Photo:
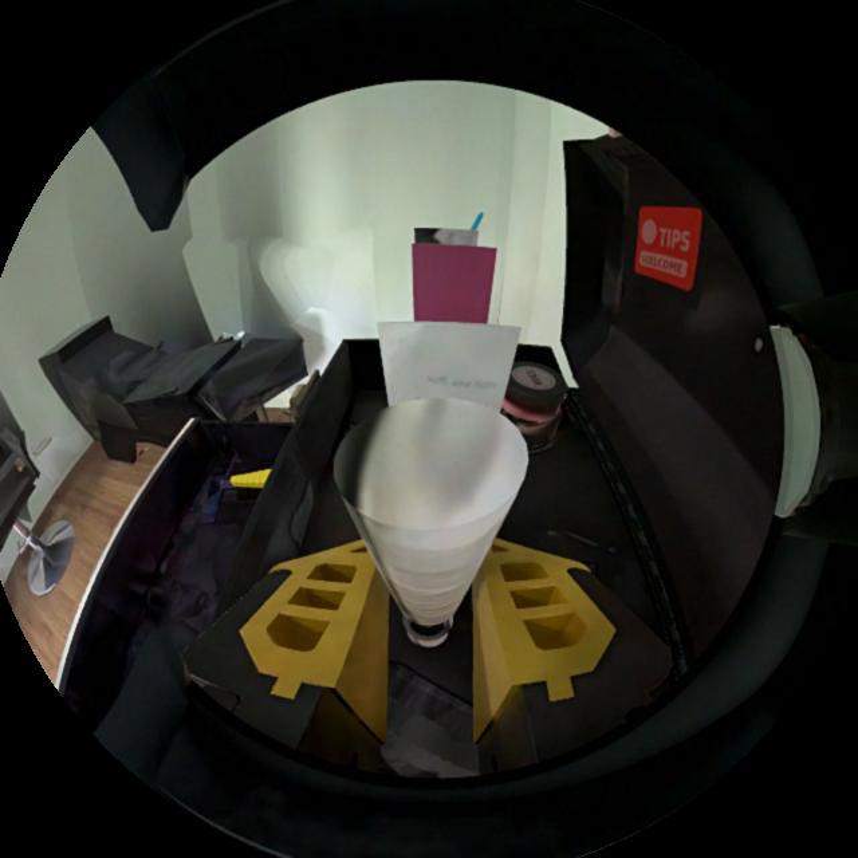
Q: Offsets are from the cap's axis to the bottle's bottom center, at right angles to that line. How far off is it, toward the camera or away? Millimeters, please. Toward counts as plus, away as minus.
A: -2 mm
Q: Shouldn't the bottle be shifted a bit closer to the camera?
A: Yes
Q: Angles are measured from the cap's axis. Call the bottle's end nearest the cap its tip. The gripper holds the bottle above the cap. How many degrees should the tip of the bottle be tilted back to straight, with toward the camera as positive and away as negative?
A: +4°
